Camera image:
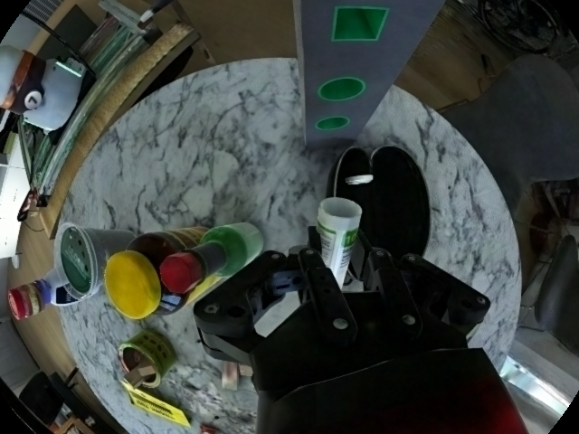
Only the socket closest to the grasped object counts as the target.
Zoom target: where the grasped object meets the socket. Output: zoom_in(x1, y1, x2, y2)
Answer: zoom_in(190, 20, 550, 380)
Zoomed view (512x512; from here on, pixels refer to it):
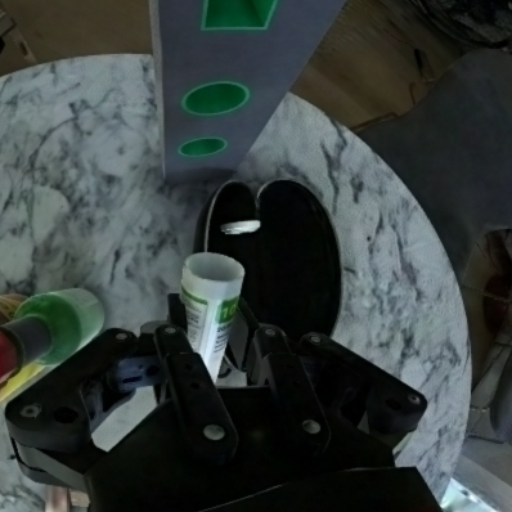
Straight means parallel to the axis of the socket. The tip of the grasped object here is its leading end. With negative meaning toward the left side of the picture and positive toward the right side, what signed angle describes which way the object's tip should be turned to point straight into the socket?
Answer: -17°
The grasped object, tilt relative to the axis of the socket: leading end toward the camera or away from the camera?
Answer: Toward
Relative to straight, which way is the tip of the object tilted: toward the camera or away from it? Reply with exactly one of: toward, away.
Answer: toward
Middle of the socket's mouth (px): [215, 99]
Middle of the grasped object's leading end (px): [214, 266]
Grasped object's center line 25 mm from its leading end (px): [206, 310]
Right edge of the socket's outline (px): [245, 95]
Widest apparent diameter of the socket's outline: 61 px
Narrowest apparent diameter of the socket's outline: 28 px
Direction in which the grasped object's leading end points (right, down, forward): [0.05, -0.85, -0.52]
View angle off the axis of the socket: 62°
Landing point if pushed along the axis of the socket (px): [187, 107]
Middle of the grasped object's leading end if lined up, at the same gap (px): [246, 261]
